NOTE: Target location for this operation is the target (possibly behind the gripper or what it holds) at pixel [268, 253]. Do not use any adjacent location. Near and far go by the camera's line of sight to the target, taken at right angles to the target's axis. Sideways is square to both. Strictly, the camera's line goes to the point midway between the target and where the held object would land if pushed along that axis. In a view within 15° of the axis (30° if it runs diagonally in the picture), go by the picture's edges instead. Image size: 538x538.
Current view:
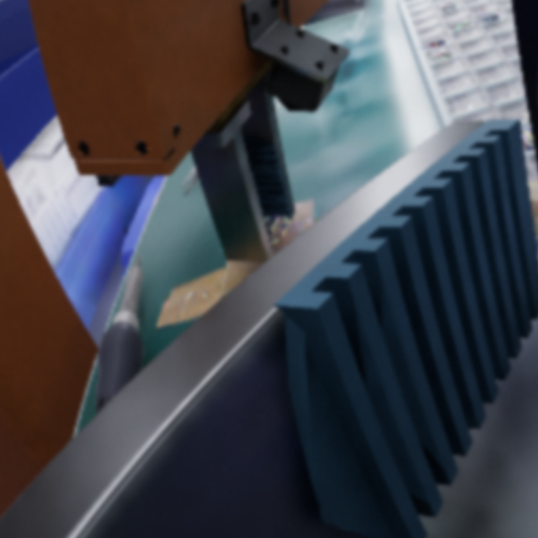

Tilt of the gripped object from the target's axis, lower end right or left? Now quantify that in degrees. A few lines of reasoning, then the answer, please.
Lower end at [261, 232]
10 mm back along its center line: [254, 215]
If it were straight, that would be at [253, 214]
The difference has a component of 0.0 px left
At about 2.06 px/mm, that's 0.0 / 2.06 = 0.0 mm
Its top leans asin(0.0 / 10) = 0° that way
Answer: 0 degrees
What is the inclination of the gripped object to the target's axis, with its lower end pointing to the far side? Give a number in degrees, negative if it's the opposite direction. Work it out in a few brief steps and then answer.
If it were straight, the gripped object would be seen about 65° from end-on
It's seen about 60° from end-on
Its top leans 65 - 60 = 5° to the near side, so its lower end points to the far side
Answer: 5
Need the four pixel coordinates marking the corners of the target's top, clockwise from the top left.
[230, 243], [314, 214], [312, 264], [219, 295]
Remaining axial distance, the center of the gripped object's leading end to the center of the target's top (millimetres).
10.0 mm
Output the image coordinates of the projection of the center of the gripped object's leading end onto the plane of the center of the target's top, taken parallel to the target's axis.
[268, 250]
